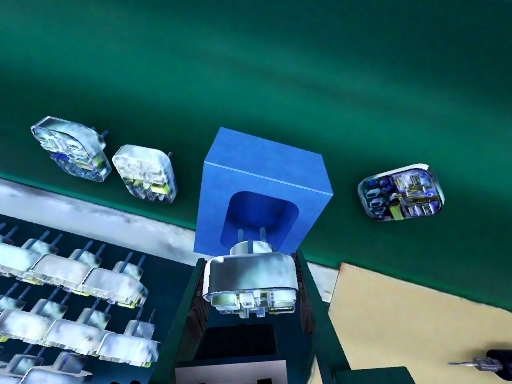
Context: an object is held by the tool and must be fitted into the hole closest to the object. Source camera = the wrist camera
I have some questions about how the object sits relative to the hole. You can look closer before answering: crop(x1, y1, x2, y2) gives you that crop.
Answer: crop(150, 110, 360, 320)
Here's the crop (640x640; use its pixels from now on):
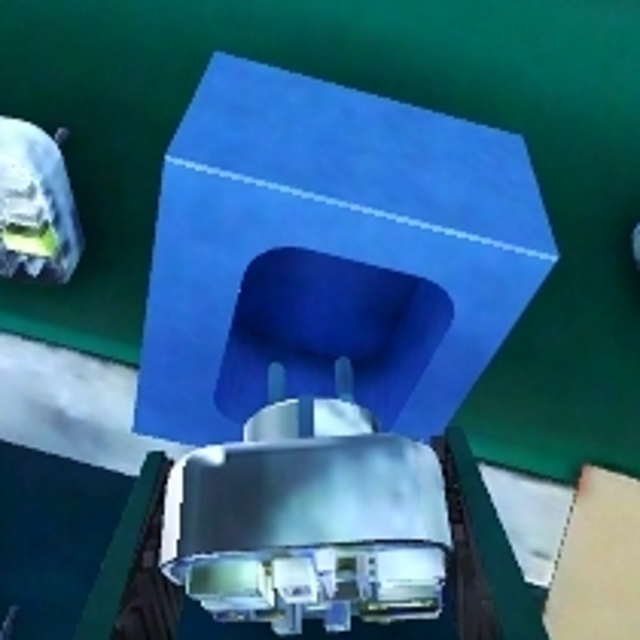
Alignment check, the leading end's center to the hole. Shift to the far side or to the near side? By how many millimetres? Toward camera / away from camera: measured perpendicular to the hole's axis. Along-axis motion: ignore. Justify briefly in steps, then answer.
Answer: Leading end at (309, 361), hole at (323, 361)
Gap along the axis ≈ 4.3 mm
Pushed straight in, it lands at (310, 349)
Its miss has a component of 10.7 px to the near side
Scale that way ≈ 2.24 px/mm
Offset = 10.7 / 2.24 = 4.8 mm
Final answer: far side, 4.8 mm
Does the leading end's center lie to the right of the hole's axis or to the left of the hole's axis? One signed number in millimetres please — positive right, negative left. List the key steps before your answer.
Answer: Leading end at (309, 361), hole at (323, 361)
Gap along the axis ≈ 4.3 mm
Pushed straight in, it lands at (310, 349)
Its miss has a component of 14.3 px left
Scale that way ≈ 3.41 px/mm
Offset = 14.3 / 3.41 = 4.2 mm
Final answer: -4.2
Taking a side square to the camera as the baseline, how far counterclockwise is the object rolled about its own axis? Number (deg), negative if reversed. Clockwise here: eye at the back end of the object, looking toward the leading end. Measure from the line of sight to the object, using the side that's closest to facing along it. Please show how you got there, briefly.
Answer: Across its leading end, its midline runs from (270, 364) to (348, 357)
Square to the camera, that would run from (269, 362) to (348, 359)
So it's rolled about 4° counterclockwise
Final answer: 4
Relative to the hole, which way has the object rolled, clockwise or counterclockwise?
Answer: counterclockwise
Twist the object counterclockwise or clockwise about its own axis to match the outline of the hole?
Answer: clockwise
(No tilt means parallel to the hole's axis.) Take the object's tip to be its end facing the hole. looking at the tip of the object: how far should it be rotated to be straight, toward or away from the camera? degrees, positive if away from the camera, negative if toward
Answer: +12°
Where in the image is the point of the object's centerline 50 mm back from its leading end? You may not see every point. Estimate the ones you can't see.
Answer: (316, 548)
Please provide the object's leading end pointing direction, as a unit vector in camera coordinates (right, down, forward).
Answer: [-0.05, -0.80, 0.60]
